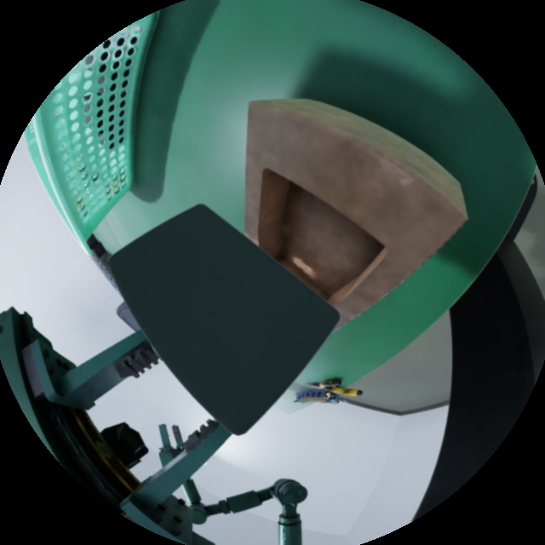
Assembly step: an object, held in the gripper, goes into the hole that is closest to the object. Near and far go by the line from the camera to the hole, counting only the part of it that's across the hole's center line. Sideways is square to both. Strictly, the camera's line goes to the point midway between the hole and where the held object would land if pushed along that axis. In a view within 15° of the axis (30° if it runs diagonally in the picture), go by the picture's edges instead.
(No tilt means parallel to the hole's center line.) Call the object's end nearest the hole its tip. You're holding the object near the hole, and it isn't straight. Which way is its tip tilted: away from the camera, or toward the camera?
away
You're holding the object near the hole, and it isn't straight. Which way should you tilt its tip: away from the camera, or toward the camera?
toward
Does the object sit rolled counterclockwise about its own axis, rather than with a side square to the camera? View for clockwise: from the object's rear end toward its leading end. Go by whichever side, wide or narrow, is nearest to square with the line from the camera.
yes
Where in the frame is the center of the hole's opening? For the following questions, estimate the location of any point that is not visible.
[298, 261]
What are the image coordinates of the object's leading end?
[250, 305]
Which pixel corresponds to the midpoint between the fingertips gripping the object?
[223, 352]
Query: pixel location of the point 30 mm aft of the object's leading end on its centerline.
[184, 363]
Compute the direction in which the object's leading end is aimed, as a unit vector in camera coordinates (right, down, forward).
[0.65, -0.55, 0.52]
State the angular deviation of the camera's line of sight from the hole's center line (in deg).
56°
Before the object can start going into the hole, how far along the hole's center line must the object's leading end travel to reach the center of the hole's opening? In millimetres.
28 mm
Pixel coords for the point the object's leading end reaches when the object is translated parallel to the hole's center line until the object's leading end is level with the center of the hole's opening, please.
[299, 260]
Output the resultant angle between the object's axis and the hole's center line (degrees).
6°
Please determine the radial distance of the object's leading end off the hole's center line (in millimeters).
1 mm
